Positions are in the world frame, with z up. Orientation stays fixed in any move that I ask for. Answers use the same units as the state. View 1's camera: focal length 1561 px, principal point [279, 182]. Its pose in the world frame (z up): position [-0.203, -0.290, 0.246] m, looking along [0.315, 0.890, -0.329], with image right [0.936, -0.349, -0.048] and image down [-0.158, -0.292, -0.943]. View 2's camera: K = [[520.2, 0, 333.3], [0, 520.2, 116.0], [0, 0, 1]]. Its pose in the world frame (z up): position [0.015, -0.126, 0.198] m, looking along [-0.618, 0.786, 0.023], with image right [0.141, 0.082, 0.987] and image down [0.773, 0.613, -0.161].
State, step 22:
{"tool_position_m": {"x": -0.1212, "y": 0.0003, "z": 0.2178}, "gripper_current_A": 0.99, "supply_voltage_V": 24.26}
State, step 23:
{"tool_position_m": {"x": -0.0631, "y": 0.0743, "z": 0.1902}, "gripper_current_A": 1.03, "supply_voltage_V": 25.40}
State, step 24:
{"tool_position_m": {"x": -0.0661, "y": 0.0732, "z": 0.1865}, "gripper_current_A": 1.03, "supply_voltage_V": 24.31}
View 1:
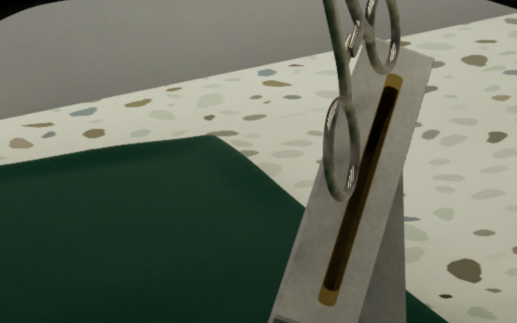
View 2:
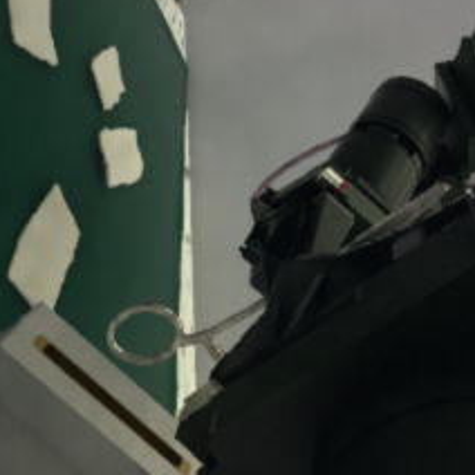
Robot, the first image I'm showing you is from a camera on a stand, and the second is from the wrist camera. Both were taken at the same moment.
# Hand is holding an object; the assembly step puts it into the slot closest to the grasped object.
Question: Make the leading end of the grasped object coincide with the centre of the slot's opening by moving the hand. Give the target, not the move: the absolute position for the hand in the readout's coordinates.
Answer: {"x": -0.0668, "y": 0.0805, "z": 0.1664}

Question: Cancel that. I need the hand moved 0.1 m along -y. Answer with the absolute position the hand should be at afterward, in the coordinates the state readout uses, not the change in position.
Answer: {"x": -0.0661, "y": -0.0268, "z": 0.1865}
